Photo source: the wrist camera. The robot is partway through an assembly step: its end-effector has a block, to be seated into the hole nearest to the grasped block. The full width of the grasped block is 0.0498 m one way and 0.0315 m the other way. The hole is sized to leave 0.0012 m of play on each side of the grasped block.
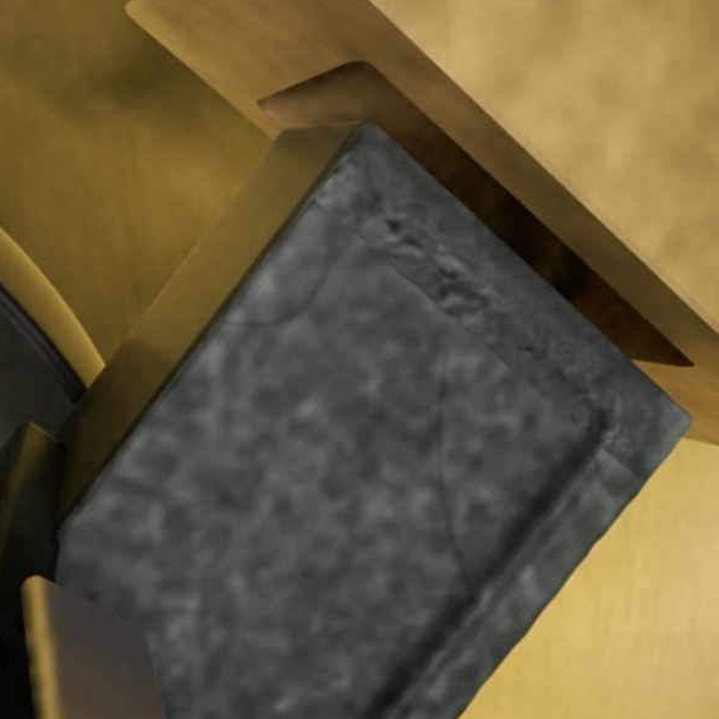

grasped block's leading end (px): (484, 265)
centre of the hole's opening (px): (465, 228)
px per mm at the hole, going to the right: 8.5
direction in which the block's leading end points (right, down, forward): [0.61, -0.79, -0.07]
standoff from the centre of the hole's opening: 3.8 mm
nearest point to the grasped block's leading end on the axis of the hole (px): (447, 254)
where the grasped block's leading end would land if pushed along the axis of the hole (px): (503, 238)

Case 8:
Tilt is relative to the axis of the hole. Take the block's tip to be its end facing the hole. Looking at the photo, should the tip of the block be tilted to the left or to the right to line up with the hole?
To the left.

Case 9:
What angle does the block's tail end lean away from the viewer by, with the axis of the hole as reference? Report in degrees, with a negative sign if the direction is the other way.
5

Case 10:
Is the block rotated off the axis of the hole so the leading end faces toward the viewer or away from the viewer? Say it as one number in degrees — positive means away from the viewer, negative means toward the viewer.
-5

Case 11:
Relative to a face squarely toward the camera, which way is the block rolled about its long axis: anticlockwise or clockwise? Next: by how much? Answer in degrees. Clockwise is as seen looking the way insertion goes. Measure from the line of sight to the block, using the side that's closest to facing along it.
clockwise, 24°

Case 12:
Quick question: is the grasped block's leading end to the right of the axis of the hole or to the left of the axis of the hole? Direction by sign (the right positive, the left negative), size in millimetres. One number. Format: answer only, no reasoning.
4.2

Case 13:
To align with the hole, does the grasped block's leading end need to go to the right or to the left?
left

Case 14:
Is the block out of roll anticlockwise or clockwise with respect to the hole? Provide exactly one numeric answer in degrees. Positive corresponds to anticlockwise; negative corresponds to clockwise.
0

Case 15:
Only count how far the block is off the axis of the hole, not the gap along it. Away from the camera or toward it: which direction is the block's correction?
Away from the camera.

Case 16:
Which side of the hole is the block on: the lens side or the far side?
the lens side
